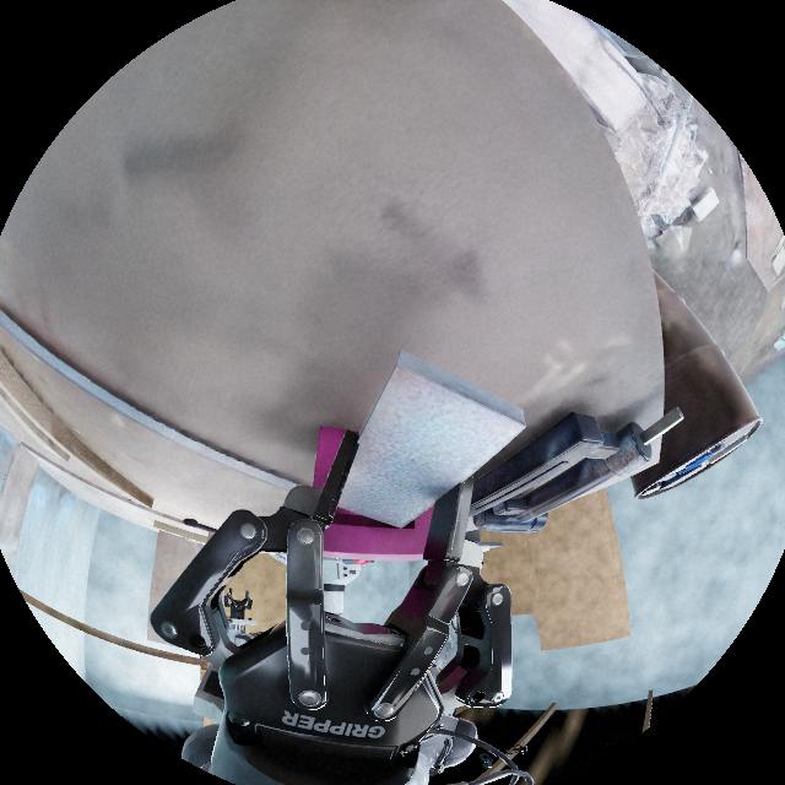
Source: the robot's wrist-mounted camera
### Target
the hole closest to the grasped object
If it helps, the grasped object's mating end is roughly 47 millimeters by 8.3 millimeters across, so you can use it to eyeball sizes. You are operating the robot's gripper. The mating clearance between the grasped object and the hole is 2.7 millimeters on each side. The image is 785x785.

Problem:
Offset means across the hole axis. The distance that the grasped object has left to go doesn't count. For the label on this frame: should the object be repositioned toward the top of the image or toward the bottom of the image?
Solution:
Bottom
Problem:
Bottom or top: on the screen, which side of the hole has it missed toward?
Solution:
top
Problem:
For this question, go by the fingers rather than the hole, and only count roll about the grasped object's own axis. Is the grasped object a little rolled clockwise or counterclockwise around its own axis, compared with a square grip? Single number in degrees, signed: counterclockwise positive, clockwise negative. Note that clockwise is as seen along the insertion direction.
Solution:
-0.3
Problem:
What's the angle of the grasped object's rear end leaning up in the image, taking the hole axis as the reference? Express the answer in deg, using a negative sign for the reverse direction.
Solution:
6.0
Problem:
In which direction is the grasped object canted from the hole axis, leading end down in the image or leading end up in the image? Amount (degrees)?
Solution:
Down, 6.0 deg
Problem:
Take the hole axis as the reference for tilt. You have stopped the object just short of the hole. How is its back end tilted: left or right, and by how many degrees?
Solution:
Right, 4.8°
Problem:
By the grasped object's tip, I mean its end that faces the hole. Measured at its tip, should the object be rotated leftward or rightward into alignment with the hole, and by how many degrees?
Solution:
Rightward, 4.8°
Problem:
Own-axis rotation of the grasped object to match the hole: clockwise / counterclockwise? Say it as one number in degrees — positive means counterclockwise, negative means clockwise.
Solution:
14.2
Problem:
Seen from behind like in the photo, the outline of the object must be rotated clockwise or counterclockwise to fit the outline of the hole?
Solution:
counterclockwise
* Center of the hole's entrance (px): (373, 516)
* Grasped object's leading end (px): (366, 510)
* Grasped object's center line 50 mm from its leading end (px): (399, 474)
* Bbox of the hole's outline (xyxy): [330, 501, 415, 528]
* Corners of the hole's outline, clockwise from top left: (331, 501), (414, 508), (415, 528), (330, 523)
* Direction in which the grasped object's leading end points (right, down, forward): [-0.36, 0.64, 0.67]
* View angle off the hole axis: 18.1 deg
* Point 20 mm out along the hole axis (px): (382, 508)
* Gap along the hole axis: 6.9 mm
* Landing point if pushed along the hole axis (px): (364, 513)
